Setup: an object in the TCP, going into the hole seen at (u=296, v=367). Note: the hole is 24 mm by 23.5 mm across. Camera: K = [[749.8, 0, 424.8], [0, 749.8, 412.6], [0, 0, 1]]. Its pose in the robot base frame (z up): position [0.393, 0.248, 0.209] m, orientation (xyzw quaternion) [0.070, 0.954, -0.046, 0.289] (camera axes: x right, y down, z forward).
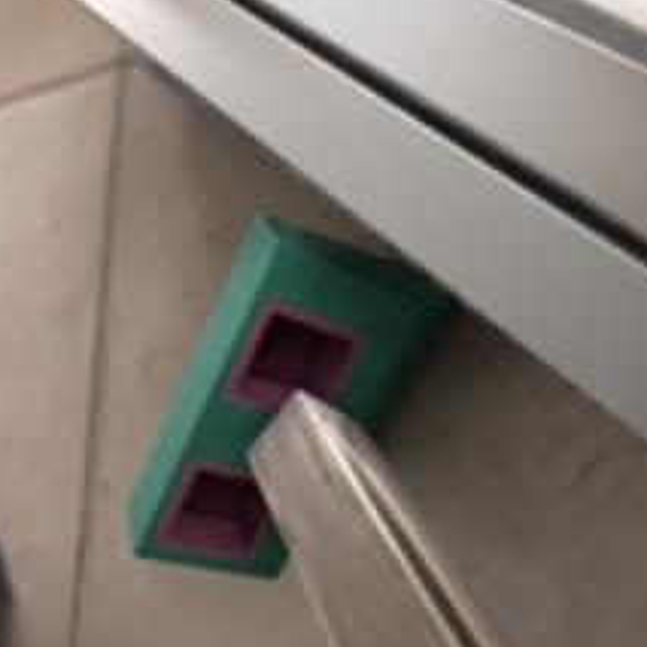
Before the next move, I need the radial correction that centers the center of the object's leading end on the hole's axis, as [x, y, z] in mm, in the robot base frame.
[-8.0, -13.8, 7.4]
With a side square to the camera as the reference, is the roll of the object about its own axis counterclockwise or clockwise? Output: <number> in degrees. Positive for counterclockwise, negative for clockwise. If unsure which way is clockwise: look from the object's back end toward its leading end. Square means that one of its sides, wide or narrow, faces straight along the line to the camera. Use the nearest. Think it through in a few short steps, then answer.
Across its leading end, its midline runs from (279, 472) to (331, 408)
Square to the camera, that would run from (267, 461) to (342, 419)
So it's rolled about 26° counterclockwise
Answer: 26
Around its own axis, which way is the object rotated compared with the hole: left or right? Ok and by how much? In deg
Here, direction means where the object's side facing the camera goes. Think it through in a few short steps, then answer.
Across its leading end, its midline runs from (279, 472) to (331, 408)
Matched to the hole, that would run from (287, 474) to (323, 404)
So it's rolled about 13° right
Answer: right, 13°
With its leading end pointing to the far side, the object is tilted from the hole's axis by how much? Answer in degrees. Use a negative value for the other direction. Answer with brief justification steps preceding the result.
Leading end at (305, 440)
50 mm back along its center line: (376, 565)
If it were straight, that would be at (365, 562)
The difference has a component of 8.9 px to the far side
At about 3.44 px/mm, that's 8.9 / 3.44 = 2.6 mm
Its back end leans asin(2.6 / 50) = 3° that way, so its leading end points to the near side
Answer: -3
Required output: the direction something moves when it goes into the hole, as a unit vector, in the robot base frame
[0.67, -0.61, -0.43]
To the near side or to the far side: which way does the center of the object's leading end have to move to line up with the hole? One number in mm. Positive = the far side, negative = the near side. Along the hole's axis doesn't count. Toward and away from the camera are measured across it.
-16.3
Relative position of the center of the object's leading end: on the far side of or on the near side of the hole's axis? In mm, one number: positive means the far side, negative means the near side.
16.3
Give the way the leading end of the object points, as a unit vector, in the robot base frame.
[0.68, -0.63, -0.37]
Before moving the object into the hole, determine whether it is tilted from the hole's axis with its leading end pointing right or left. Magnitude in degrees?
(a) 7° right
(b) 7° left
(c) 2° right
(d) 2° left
d
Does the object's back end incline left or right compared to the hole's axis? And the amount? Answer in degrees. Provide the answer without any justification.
right, 2°
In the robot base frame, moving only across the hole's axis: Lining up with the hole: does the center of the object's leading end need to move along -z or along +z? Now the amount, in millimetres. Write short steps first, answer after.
Move right ≈ 6.6 mm, along [-0.72, -0.37, -0.58]
Move to the far side ≈ -16.3 mm, along [0.20, 0.70, -0.69]
z: 6.6 × -0.58 + -16.3 × -0.69 = 7.4 mm
Answer: +z, 7.4 mm
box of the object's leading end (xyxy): [245, 388, 362, 487]
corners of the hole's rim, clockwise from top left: (272, 310), (355, 342), (317, 417), (234, 392)
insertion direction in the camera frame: [-0.38, -0.48, 0.79]
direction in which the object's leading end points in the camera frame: [-0.42, -0.50, 0.76]
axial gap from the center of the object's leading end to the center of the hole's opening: 7.7 mm
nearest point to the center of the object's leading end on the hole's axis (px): (303, 380)
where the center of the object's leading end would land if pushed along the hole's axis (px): (298, 425)
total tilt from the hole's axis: 4°
